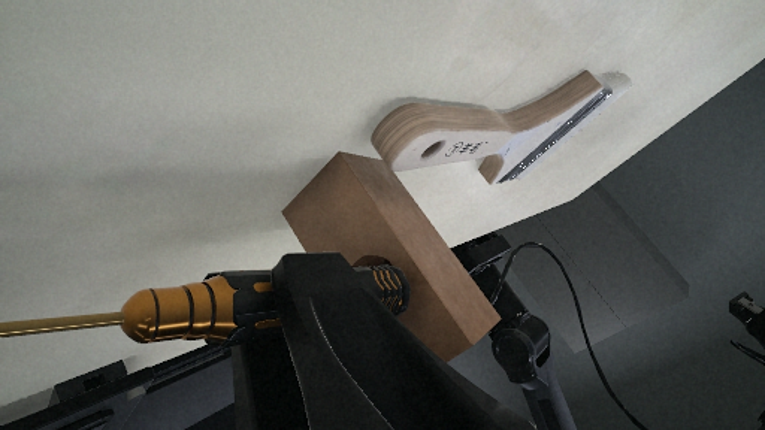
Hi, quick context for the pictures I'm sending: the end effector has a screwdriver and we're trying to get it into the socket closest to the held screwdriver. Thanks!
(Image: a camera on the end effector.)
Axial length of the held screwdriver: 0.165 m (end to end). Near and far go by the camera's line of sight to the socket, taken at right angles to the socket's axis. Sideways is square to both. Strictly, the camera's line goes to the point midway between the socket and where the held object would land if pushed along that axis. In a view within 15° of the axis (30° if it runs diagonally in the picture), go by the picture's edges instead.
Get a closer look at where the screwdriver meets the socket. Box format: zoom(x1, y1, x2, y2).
zoom(160, 70, 520, 430)
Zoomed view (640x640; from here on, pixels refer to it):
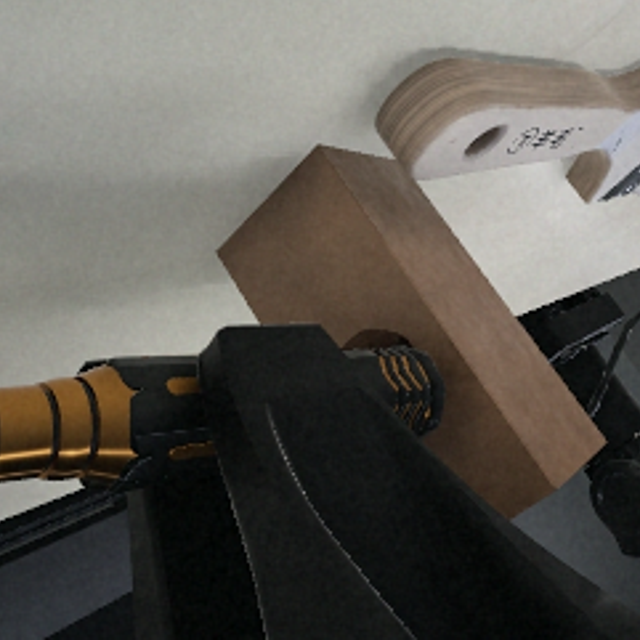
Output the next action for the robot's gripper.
Tilt the screwdriver's rear end 9° toward the bottom of the picture and 10° nearer to the camera, pivoting on its leading end. Shift the screwdriver 4.0 mm toward the top of the picture and 9.1 mm further from the camera. Then push it straight in.
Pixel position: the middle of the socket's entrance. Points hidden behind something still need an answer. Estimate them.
(379, 384)
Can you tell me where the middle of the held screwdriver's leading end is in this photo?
(410, 394)
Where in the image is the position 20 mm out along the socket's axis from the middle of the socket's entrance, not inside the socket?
(326, 400)
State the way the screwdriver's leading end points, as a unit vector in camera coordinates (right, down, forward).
[0.66, 0.07, 0.75]
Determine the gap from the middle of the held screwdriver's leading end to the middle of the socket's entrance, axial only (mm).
4.7 mm
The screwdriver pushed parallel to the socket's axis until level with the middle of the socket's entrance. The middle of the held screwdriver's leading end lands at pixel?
(420, 390)
